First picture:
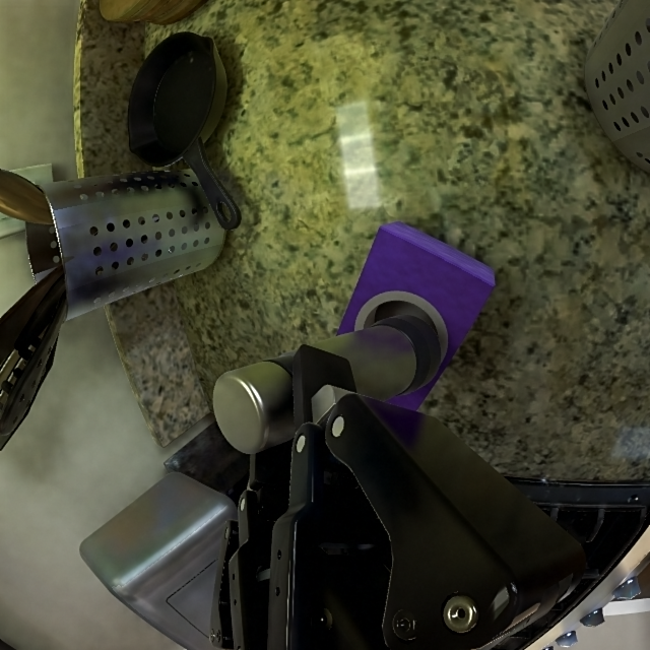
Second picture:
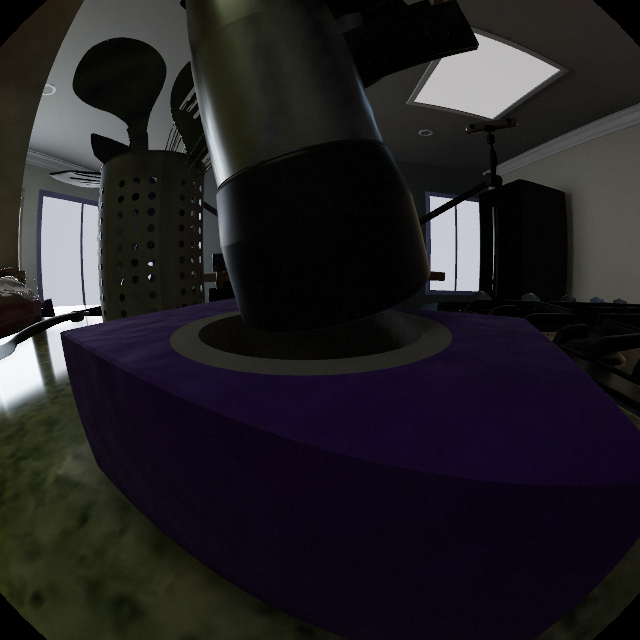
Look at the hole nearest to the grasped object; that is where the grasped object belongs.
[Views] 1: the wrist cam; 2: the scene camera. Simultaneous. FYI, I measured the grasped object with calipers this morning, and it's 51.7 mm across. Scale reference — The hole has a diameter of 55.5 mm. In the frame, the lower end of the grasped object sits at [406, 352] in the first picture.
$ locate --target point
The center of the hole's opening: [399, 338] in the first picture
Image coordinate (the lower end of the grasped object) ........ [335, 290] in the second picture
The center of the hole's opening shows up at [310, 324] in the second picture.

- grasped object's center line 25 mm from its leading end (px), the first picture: [390, 358]
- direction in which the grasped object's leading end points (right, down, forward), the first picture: [0.62, -0.09, 0.78]
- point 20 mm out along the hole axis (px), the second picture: [310, 244]
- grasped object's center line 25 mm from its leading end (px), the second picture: [310, 200]
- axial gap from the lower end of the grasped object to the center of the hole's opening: 7.8 mm
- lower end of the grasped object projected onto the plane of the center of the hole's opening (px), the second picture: [335, 319]
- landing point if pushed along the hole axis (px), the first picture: [409, 347]
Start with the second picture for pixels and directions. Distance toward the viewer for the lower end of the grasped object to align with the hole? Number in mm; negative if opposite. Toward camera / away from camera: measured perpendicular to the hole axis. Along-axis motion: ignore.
+6.9
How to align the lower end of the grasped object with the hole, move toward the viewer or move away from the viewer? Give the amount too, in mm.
6.9 mm toward
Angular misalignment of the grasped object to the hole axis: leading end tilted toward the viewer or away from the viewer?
away
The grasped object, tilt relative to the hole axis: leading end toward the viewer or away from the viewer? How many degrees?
11° away
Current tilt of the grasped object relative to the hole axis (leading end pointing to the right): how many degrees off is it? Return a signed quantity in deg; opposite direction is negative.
+15
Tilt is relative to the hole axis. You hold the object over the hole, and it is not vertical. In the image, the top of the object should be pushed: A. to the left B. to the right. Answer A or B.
B
